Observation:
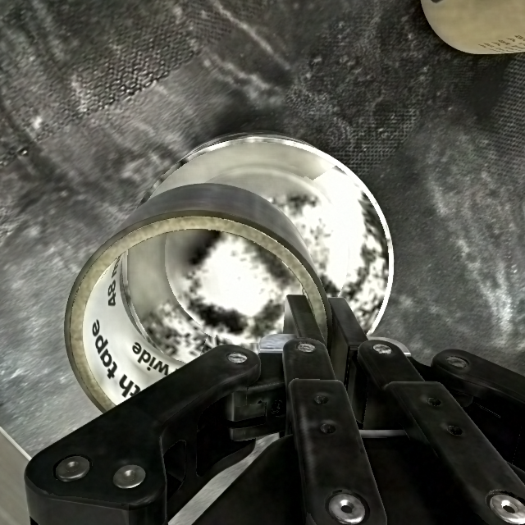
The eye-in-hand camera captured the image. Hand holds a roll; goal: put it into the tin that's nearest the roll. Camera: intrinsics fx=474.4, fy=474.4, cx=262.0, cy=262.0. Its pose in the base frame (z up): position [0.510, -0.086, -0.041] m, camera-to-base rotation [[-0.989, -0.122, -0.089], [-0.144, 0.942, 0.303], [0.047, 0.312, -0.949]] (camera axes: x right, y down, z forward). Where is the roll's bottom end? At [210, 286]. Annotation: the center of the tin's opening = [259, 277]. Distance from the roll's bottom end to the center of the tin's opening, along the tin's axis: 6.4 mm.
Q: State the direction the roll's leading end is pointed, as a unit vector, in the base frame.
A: [-0.01, -0.01, -1.00]

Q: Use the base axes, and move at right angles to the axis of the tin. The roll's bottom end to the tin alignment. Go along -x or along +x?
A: -x

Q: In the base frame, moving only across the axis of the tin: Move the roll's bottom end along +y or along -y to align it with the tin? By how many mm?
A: 4.7 mm -y

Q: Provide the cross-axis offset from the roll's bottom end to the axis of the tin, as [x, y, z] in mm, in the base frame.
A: [-20.4, -4.7, 0.0]

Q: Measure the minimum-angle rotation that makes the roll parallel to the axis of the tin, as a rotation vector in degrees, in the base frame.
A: [0, 0, 0]

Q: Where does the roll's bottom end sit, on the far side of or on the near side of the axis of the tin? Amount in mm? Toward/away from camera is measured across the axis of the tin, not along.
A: 2.5 mm to the far side

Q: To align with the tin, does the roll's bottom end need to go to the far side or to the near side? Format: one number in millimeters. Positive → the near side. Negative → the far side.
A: +2.5

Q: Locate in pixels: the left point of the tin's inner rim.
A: [126, 274]

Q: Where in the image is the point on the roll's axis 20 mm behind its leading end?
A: [207, 306]

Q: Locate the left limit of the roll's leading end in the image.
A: [105, 284]

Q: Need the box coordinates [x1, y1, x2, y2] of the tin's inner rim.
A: [126, 142, 387, 389]

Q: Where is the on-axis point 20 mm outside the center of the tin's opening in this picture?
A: [261, 294]

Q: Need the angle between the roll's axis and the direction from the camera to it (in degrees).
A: 22

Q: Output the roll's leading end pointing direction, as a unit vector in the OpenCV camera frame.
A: [-0.04, -0.32, 0.95]

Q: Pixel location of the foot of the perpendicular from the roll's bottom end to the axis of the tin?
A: [259, 282]

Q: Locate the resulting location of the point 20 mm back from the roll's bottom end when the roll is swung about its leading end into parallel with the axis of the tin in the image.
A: [207, 305]

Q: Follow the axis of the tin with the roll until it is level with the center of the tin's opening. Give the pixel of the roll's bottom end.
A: [211, 281]
